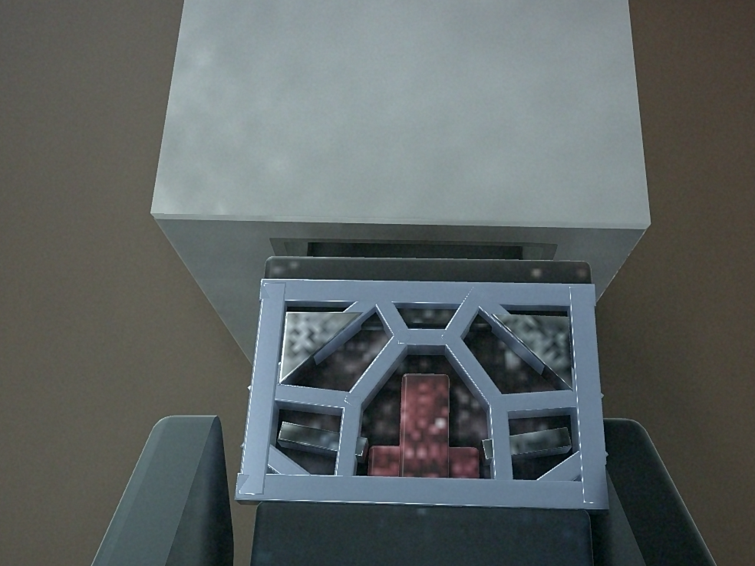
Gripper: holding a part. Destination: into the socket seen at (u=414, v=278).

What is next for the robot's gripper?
Shift the part 1.5 mm left and 23.1 mm away from the camera. Then slide it straight in.
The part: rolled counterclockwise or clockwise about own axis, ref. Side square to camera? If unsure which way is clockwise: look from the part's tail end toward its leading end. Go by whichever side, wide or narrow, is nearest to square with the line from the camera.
Clockwise
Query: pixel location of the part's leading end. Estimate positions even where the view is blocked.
(426, 294)
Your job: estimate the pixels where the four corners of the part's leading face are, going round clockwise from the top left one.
(262, 251), (599, 257), (557, 328), (289, 322)
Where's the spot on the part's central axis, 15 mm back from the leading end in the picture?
(425, 420)
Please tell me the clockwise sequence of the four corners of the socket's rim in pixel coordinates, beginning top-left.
(282, 240), (551, 246), (523, 309), (303, 304)
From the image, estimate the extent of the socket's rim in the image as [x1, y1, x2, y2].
[282, 240, 551, 309]
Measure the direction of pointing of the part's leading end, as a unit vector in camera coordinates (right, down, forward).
[0.02, -0.93, 0.37]
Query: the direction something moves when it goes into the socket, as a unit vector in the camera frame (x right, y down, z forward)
[0.03, -0.93, 0.36]
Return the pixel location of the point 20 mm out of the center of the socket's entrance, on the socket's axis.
(412, 408)
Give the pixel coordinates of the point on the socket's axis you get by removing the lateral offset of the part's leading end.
(413, 350)
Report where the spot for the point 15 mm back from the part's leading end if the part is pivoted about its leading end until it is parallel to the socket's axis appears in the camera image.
(424, 420)
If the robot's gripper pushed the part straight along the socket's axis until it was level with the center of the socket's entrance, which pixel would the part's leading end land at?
(427, 207)
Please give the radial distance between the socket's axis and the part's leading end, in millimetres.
23.1
